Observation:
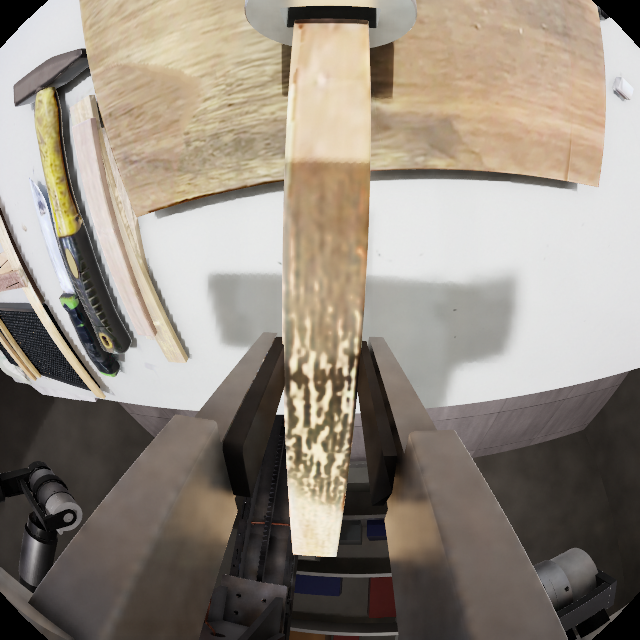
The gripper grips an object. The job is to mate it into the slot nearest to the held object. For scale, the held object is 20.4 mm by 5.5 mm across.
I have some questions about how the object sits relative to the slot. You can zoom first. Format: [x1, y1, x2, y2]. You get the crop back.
[170, 0, 510, 340]
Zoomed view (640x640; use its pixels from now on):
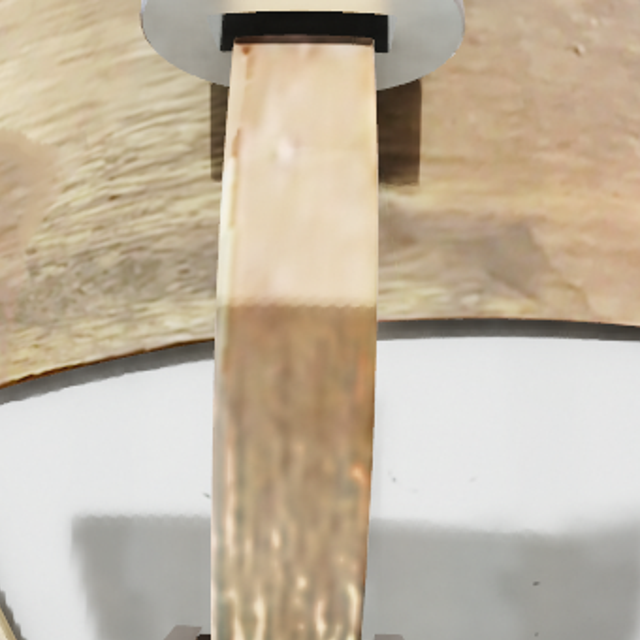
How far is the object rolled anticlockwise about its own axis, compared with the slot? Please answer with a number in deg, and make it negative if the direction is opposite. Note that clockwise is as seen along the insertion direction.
-0.8
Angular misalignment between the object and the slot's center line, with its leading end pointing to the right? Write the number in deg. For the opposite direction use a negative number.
-0.1
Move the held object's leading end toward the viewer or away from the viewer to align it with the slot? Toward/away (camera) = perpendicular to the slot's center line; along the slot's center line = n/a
toward
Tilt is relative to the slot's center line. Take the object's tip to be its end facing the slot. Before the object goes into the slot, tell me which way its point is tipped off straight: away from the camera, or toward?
Away
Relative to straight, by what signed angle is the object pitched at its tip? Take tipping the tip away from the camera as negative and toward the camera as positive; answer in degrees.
-7.7°
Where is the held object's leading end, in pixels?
(303, 44)
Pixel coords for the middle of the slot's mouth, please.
(302, 30)
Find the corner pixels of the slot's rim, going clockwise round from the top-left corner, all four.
(205, 15), (397, 15), (389, 53), (219, 52)
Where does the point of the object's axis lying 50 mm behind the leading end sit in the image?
(296, 330)
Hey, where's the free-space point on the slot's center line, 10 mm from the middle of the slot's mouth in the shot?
(300, 80)
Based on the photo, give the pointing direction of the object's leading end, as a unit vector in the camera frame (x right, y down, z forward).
[0.03, -0.96, -0.28]
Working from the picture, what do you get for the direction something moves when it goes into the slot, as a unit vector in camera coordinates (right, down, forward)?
[0.03, -0.91, -0.40]
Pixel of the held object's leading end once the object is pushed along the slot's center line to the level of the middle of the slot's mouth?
(303, 42)
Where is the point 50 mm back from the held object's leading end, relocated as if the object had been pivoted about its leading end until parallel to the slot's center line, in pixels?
(295, 337)
